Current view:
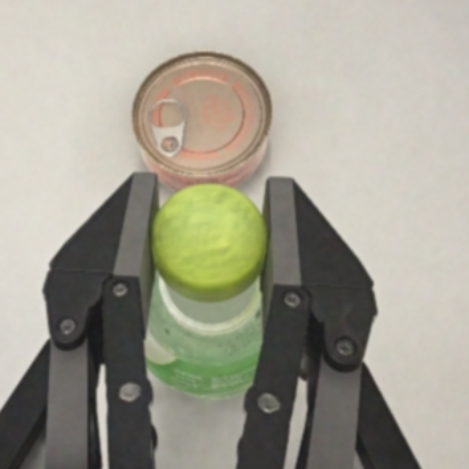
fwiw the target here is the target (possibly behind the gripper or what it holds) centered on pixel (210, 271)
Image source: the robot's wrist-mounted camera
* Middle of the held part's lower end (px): [208, 248]
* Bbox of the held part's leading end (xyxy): [152, 197, 265, 303]
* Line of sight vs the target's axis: 13°
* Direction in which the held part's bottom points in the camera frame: [0.11, 0.39, 0.91]
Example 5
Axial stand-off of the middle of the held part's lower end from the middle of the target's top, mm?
Unclear when looking along the axis: roughly 0 to 9 mm. A look from the side would help.
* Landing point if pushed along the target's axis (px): [208, 250]
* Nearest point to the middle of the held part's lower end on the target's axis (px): [210, 269]
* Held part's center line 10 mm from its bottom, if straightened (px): [208, 238]
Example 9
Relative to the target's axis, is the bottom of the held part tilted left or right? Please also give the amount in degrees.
0°
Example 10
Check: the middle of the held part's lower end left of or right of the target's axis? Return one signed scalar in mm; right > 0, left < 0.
0
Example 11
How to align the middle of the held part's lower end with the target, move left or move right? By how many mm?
0 mm
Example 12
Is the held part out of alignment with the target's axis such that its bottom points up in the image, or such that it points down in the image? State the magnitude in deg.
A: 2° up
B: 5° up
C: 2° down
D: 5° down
D
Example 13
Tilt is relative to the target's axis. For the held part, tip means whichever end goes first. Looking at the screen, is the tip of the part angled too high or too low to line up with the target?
Too low
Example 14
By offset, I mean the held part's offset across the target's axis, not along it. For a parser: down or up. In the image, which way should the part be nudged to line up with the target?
down
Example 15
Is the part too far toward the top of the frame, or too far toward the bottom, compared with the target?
Too far toward the top
